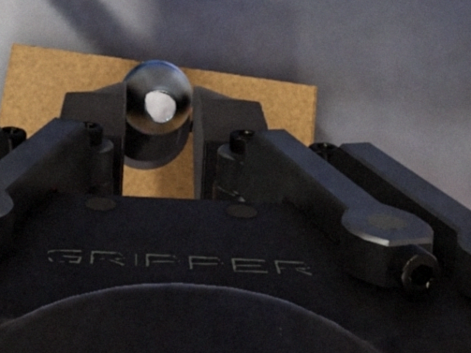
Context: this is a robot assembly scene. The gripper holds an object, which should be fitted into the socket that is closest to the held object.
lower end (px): (155, 97)
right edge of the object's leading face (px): (192, 97)
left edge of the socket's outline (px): (107, 123)
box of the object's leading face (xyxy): [118, 60, 192, 135]
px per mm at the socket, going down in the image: 3.9

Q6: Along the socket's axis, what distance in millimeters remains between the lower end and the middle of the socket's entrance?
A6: Hard to tell when looking along the axis: about 3 to 29 mm. A side view would help.
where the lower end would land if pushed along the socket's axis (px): (153, 108)
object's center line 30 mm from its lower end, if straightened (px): (161, 74)

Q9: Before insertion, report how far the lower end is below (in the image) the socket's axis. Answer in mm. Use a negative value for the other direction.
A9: -3.9

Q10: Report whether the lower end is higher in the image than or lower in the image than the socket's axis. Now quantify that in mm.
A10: higher, 3.9 mm

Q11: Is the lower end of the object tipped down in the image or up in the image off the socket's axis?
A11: up

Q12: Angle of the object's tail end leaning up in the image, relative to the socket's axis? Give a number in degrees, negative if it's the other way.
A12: -13

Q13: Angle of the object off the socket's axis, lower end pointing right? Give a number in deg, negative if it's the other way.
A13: 0
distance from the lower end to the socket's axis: 4.5 mm
